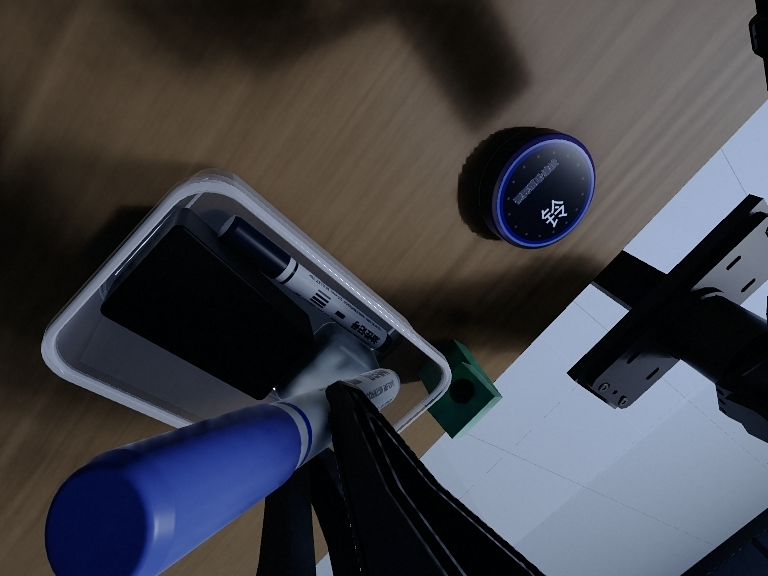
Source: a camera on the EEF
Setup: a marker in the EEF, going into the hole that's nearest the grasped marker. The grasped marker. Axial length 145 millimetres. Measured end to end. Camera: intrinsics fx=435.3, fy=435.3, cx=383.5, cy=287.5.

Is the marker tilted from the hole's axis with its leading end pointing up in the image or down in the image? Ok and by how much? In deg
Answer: up, 9°
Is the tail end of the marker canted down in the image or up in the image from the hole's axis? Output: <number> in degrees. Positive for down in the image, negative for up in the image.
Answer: 9
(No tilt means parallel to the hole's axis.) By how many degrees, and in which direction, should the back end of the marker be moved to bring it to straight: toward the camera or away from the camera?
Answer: 11°, away from the camera
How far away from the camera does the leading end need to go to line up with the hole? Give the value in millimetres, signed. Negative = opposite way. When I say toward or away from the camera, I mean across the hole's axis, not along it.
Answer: -3.0
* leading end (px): (384, 385)
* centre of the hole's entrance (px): (461, 390)
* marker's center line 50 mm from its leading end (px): (347, 404)
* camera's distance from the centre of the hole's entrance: 31.0 cm
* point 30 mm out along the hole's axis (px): (448, 389)
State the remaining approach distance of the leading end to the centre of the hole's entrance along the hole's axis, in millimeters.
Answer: Hard to tell at this size: about 102 to 134 mm. A closer look would settle it.
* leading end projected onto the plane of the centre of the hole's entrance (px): (457, 392)
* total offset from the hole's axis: 3.5 mm
